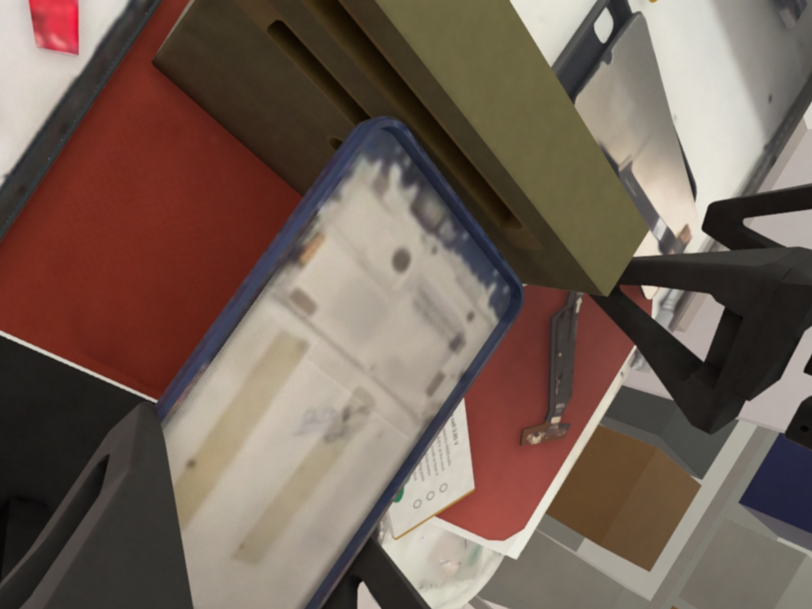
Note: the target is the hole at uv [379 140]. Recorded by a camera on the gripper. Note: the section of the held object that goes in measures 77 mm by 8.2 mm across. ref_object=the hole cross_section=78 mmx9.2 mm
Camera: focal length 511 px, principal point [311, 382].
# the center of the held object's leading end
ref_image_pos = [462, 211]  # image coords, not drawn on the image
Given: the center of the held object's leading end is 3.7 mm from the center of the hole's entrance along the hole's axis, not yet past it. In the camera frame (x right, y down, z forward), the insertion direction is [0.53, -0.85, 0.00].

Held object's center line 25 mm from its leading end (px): [411, 283]
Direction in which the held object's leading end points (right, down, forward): [0.57, -0.82, 0.06]
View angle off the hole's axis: 65 degrees
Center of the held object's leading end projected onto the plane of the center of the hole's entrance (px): [469, 199]
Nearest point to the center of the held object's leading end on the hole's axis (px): [372, 151]
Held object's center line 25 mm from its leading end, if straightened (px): [414, 287]
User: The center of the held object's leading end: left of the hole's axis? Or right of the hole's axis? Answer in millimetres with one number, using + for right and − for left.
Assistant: +30
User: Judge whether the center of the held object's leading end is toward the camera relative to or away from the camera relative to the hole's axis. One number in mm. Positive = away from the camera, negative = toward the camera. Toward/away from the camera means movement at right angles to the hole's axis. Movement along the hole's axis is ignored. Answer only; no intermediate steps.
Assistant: +1
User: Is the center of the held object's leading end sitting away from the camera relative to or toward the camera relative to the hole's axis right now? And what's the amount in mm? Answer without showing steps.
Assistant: 1 mm away
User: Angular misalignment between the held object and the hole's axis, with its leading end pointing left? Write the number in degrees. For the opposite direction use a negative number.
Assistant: -3
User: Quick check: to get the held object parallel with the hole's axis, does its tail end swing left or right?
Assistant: Right
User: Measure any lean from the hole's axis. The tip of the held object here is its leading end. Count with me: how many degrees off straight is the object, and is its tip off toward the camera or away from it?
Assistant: 3 degrees, away from the camera.
